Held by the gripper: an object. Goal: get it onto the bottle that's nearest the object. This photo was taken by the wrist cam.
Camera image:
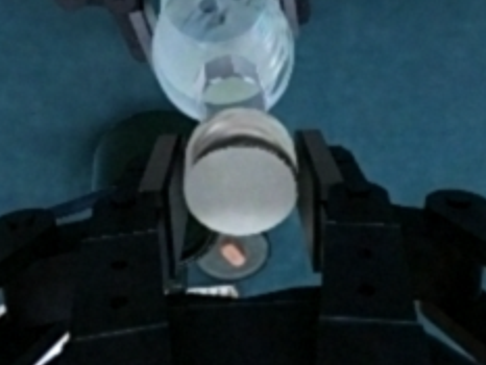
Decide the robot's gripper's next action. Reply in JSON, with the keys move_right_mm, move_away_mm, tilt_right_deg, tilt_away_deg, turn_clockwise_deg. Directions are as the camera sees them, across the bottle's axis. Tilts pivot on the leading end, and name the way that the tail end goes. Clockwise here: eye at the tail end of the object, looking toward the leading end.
{"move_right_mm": -0.2, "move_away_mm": 1.6, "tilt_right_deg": 3, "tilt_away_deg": -1, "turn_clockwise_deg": 0}
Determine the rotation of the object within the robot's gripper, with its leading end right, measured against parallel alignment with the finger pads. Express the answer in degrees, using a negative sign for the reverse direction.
0
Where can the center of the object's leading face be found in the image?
(240, 152)
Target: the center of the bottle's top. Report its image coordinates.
(232, 107)
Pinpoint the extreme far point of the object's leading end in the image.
(246, 193)
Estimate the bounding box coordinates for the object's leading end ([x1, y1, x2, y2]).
[187, 106, 292, 194]
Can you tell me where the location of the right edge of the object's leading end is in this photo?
(292, 146)
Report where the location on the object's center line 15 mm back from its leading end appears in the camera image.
(241, 183)
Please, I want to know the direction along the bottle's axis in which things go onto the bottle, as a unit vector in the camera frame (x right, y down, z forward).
[-0.11, -0.47, 0.88]
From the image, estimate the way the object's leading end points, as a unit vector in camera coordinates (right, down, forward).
[-0.05, -0.49, 0.87]
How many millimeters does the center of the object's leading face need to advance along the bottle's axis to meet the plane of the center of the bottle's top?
32 mm
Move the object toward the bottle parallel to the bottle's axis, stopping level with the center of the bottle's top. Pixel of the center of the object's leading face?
(232, 102)
